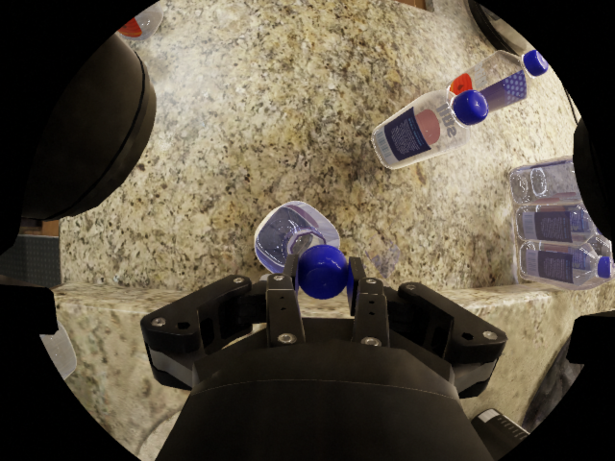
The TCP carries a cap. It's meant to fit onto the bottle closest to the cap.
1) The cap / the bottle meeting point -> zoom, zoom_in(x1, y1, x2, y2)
zoom_in(260, 210, 370, 320)
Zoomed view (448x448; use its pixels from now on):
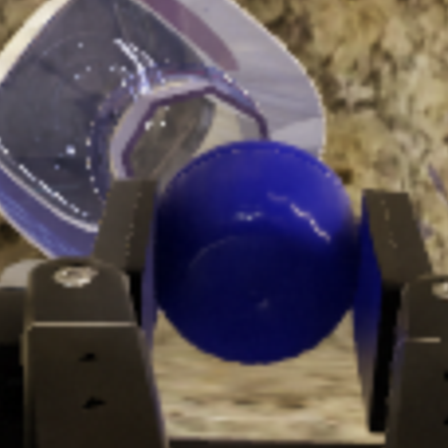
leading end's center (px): (254, 222)
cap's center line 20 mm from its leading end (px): (255, 294)
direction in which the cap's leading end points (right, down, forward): [0.04, -0.43, 0.90]
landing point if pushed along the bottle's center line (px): (240, 212)

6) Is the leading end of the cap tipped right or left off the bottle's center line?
right

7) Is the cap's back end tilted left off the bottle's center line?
yes

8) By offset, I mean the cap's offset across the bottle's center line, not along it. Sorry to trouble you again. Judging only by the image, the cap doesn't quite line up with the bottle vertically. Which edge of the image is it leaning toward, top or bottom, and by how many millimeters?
Bottom, 8.0 mm

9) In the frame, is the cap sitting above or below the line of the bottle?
Below

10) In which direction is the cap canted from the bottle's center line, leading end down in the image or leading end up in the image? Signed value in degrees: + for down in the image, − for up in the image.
-23

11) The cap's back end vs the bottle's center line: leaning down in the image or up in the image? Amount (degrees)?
down, 23°

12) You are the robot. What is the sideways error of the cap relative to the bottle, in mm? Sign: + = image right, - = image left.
+6.8 mm

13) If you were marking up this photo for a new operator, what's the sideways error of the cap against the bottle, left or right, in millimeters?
Right, 6.8 mm
